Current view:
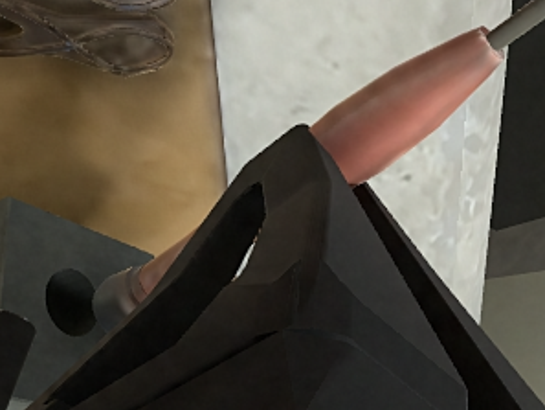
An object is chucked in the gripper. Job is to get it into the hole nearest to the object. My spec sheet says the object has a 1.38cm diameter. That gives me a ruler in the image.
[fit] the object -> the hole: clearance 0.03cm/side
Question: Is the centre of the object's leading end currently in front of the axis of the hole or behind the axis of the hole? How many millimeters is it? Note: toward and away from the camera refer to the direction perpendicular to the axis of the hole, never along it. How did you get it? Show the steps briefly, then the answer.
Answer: Leading end at (112, 315), hole at (72, 302)
Gap along the axis ≈ 3.7 mm
Pushed straight in, it lands at (101, 318)
Its miss has a component of 22.3 px away from the viewer
Scale that way ≈ 3.47 px/mm
Offset = 22.3 / 3.47 = 6.4 mm
=> behind, 6.4 mm
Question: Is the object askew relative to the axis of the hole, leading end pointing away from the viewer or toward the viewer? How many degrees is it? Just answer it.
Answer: away, 1 degree
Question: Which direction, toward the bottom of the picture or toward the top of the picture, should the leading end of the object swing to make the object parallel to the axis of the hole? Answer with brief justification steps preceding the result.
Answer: Leading end at (112, 315)
50 mm back along its center line: (279, 195)
If it were straight, that would be at (310, 259)
The difference has a component of 70.3 px toward the top of the picture
At about 5.85 px/mm, that's 70.3 / 5.85 = 12.0 mm
Its rear end leans asin(12.0 / 50) = 14° that way, so its leading end points toward the bottom of the picture
=> up
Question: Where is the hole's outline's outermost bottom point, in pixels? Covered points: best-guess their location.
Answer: (82, 335)
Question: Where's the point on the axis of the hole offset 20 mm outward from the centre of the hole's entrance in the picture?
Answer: (139, 281)
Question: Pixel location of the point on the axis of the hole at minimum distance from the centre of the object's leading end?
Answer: (84, 298)
